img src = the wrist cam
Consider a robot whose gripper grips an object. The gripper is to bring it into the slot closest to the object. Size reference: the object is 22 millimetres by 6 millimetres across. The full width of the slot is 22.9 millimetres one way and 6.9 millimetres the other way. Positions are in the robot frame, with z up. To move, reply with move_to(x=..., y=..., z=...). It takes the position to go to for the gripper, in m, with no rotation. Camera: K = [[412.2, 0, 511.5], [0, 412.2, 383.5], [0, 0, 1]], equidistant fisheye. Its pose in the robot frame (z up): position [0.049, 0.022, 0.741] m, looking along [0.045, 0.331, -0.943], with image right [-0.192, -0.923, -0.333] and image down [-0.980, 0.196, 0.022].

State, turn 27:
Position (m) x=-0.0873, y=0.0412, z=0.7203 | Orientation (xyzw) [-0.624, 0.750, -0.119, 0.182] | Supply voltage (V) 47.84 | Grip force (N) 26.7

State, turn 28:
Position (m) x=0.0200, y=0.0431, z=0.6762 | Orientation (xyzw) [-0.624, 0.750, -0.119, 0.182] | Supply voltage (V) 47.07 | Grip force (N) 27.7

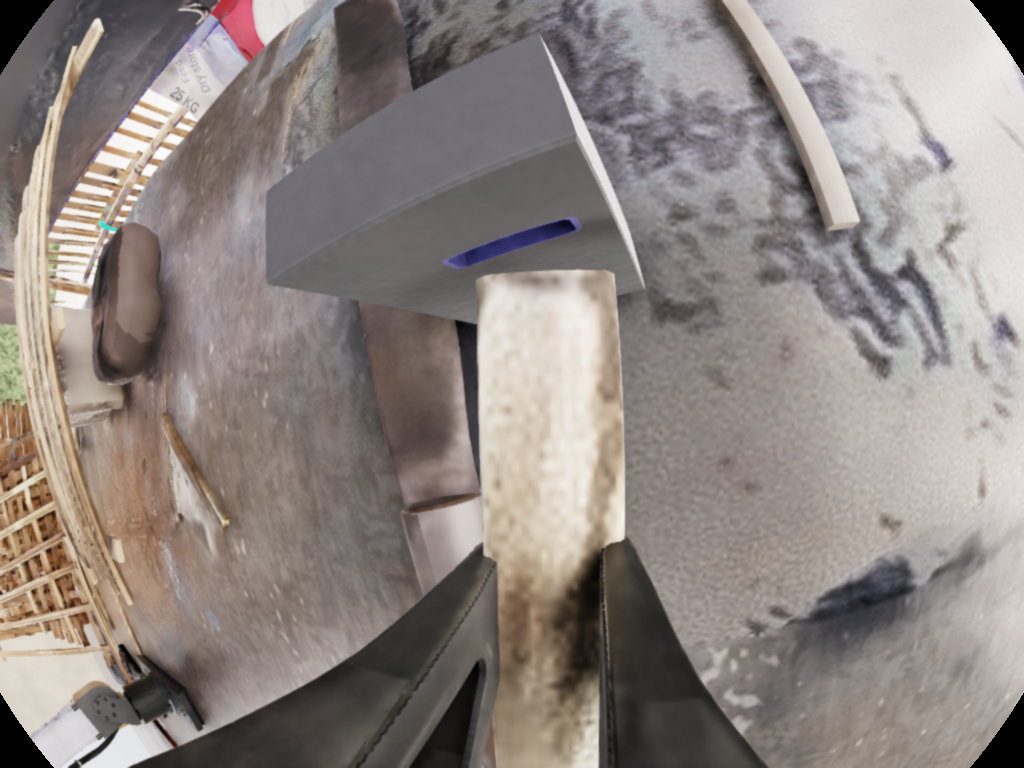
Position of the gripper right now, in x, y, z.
x=0.0200, y=0.0431, z=0.6762
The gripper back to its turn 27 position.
move_to(x=-0.0873, y=0.0412, z=0.7203)
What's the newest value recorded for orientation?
[-0.624, 0.750, -0.119, 0.182]
